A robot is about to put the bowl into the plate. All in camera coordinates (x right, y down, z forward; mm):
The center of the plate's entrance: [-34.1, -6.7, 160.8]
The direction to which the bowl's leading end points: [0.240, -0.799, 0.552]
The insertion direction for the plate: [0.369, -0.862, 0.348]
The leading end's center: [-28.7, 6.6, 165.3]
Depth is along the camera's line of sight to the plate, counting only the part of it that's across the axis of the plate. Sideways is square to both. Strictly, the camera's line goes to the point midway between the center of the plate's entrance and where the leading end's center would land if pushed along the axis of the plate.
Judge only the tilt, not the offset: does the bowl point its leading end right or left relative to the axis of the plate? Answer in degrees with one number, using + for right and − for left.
-2.9
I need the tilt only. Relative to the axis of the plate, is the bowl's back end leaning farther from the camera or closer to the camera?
Closer
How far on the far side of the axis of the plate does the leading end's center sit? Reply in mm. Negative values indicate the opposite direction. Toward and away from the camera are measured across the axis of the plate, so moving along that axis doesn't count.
+5.7
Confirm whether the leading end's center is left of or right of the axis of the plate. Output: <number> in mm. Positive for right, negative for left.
+11.4
